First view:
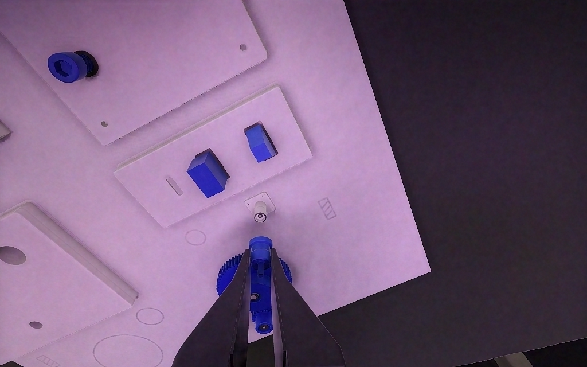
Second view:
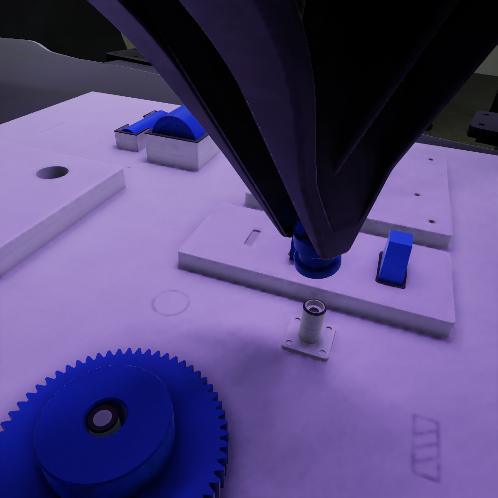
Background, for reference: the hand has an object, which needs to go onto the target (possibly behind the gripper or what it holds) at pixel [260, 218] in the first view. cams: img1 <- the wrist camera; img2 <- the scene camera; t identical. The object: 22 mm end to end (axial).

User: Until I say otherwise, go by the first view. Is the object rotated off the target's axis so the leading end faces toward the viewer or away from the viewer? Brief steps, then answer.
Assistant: If it were straight, the object would be seen about 40° from end-on
It's seen about 56° from end-on
Its rear end leans 56 - 40 = 16° away from the viewer, so its leading end points toward the viewer
Answer: Toward
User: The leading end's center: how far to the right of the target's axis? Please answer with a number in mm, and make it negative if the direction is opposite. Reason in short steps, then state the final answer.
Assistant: Leading end at [260, 242], target at [260, 218]
Gap along the axis ≈ 21.3 mm
Pushed straight on, it lands at [260, 222]
Its miss has a component of 0.5 px to the right
Scale that way ≈ 1.47 px/mm
Offset = 0.5 / 1.47 = 0.3 mm
Answer: 0.3
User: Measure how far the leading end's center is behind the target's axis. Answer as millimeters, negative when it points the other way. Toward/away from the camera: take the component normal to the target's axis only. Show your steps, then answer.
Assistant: The first view: leading end at [260, 242], target at [260, 218]
The second view: leading end at [317, 262], target at [314, 306]
Let g be the gap along the axis, d the offset away from the first view's camera, and s the offset to the right in the first view
s ≈ 0.3 mm
In the first view it looks 15.4 mm out along the axis: 0.58 g + 0.81 d = 15.4
In the second view it looks 13.7 mm out along the axis: 0.74 g - 0.55 d - 0.38 s = 13.7
Solving: g = 21.4 mm, d = 3.7 mm
Answer: 3.7
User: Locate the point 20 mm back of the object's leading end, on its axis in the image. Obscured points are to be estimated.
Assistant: [260, 272]
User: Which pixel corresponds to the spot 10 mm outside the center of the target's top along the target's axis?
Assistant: [260, 227]
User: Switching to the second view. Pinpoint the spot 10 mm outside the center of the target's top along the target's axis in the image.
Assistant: [319, 284]
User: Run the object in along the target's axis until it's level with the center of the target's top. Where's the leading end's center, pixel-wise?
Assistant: [308, 311]
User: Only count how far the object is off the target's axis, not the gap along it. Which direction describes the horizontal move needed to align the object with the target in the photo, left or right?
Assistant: Right
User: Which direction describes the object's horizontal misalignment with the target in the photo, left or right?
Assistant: Left
